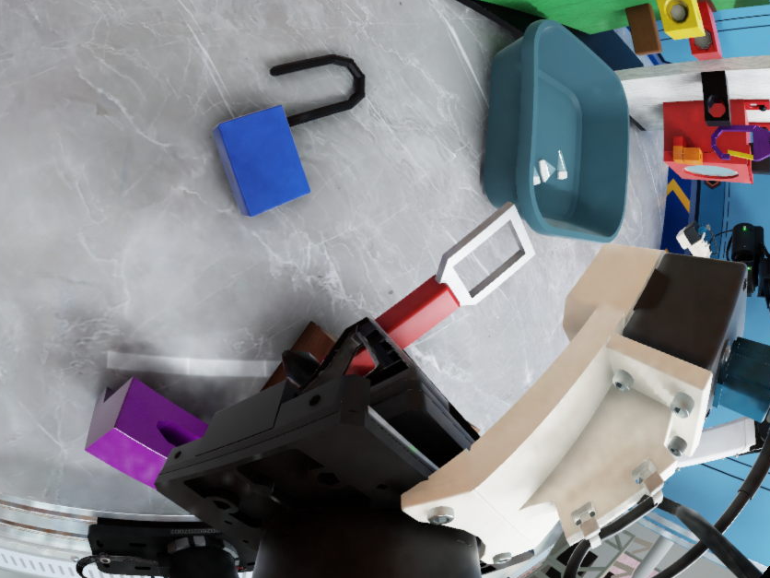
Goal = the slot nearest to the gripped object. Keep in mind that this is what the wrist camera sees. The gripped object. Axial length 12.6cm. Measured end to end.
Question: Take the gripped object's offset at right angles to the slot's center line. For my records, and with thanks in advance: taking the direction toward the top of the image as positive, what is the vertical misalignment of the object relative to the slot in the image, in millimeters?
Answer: -6.6 mm
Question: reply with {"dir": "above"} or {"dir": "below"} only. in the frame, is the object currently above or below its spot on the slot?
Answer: {"dir": "below"}
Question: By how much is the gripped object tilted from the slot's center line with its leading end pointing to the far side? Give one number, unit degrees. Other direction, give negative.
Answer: -7
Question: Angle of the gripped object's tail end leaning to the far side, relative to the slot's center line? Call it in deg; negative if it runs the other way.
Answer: +7
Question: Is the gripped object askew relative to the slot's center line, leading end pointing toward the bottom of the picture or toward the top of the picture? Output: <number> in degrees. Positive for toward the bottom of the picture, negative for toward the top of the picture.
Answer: 0
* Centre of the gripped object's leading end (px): (307, 390)
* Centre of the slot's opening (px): (192, 444)
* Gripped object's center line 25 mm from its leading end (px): (349, 362)
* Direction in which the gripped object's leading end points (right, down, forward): [-0.79, 0.61, 0.05]
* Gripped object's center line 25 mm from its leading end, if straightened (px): (348, 363)
